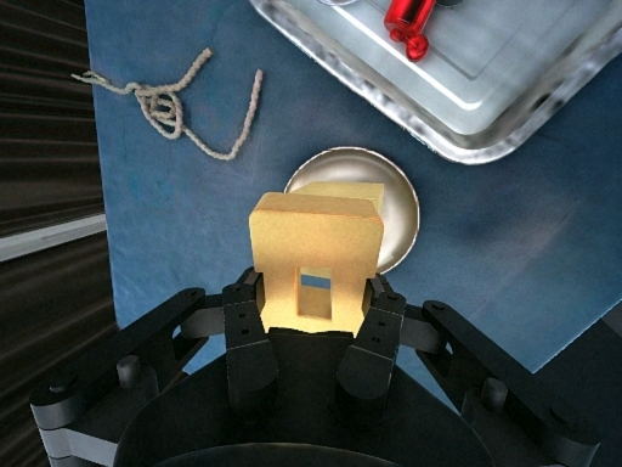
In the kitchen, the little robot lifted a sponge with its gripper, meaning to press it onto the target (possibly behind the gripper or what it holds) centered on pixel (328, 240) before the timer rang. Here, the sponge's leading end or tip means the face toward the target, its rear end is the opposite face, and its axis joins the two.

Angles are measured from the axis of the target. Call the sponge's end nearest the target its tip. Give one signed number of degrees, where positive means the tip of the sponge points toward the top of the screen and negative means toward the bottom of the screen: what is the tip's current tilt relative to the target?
7

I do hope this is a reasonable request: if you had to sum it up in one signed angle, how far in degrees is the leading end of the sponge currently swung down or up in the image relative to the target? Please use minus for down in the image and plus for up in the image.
+7°

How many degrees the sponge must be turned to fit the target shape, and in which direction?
4° counterclockwise

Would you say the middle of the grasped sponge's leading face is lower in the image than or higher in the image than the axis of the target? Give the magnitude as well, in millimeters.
lower, 7.7 mm

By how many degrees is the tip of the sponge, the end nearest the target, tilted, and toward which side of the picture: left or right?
17° to the left

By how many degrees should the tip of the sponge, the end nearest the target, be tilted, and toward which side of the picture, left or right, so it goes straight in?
17° to the right
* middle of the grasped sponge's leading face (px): x=314, y=264
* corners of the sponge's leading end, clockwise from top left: x=261, y=191, x=375, y=196, x=354, y=320, x=270, y=315
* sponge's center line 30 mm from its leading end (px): x=313, y=295
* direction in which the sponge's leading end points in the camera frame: [0.05, -0.48, 0.88]
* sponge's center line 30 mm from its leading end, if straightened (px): x=298, y=288
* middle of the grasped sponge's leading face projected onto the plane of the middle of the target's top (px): x=325, y=249
